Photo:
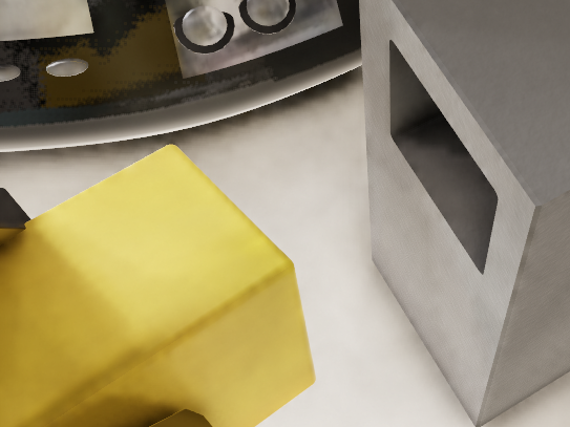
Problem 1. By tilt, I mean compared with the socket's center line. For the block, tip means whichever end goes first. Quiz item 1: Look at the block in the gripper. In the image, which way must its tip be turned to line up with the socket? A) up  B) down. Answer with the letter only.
B

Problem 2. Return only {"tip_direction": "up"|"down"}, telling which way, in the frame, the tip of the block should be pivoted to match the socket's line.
{"tip_direction": "down"}

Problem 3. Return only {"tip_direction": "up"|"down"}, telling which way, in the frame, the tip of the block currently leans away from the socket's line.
{"tip_direction": "up"}

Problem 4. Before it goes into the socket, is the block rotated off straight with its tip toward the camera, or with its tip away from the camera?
It's rotated with its tip away from the camera.

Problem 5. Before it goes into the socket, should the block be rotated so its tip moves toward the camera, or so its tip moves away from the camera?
It should be rotated so its tip moves toward the camera.

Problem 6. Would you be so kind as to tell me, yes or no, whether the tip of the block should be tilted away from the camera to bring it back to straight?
No
